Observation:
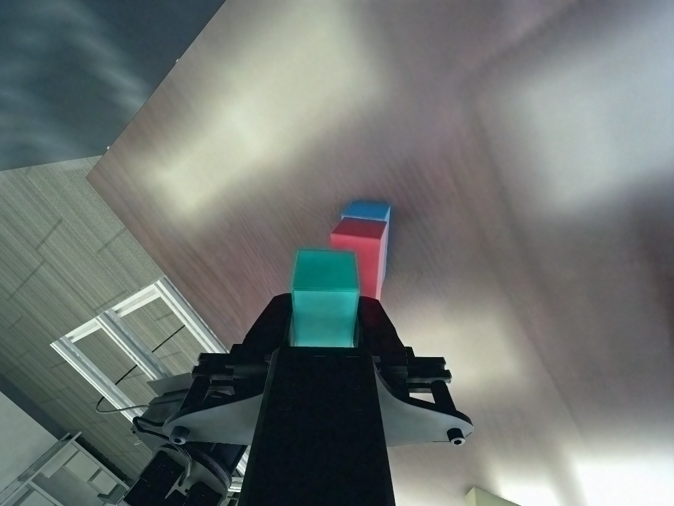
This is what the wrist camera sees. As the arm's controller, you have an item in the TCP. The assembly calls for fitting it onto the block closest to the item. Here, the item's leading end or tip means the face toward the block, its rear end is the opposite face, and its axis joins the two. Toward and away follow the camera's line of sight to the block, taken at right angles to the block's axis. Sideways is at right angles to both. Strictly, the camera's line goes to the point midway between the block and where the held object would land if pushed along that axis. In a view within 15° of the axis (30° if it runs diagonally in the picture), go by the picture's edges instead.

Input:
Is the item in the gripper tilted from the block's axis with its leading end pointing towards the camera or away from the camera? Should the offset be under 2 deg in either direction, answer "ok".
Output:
Towards
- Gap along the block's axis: 14.6 mm
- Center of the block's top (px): (353, 281)
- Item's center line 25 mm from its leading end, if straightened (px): (308, 319)
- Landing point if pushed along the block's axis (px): (333, 277)
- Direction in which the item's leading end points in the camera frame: [-0.01, -0.63, 0.78]

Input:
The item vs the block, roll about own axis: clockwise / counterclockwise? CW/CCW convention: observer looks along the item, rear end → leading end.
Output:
Clockwise

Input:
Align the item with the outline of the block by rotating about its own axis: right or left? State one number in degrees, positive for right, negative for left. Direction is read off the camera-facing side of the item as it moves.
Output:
-4

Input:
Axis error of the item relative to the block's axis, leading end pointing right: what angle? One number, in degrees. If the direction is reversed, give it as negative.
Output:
-21

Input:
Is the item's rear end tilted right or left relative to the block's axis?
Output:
Right
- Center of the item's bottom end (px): (325, 290)

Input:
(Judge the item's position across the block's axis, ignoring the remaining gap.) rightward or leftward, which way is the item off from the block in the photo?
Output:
leftward

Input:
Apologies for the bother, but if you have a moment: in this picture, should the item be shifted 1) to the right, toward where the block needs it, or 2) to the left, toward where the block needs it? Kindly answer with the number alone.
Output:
1
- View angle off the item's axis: 47 deg
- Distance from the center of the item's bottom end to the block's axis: 12.5 mm
